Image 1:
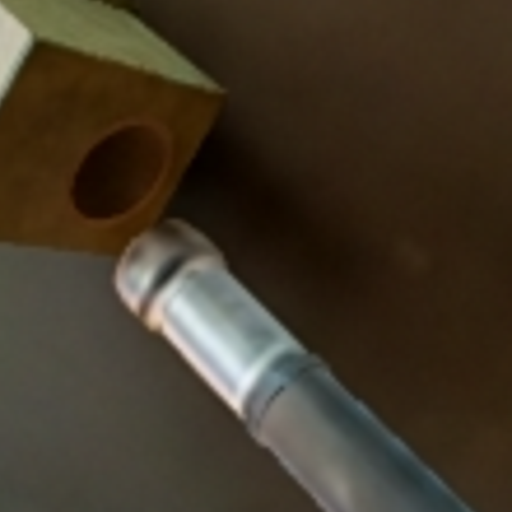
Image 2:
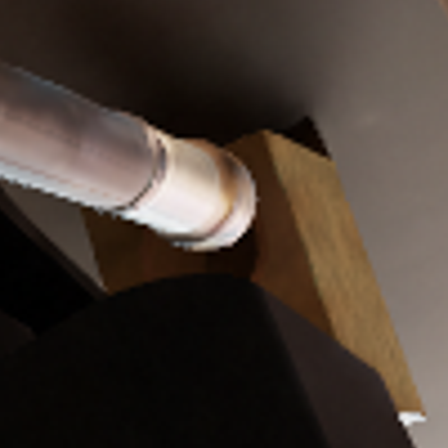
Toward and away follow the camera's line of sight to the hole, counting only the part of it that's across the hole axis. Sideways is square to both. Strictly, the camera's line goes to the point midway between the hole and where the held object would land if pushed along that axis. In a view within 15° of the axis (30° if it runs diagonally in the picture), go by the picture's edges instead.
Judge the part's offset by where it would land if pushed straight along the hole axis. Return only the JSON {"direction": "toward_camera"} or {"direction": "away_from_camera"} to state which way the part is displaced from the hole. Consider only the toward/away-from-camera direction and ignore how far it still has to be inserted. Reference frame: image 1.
{"direction": "away_from_camera"}
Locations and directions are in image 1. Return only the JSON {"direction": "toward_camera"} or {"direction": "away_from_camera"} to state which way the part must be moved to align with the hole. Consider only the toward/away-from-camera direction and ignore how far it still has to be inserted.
{"direction": "toward_camera"}
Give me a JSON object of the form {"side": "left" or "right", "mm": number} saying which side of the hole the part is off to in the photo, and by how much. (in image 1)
{"side": "left", "mm": 5}
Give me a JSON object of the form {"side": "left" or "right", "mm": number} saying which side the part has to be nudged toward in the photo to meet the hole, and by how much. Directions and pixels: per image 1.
{"side": "right", "mm": 5}
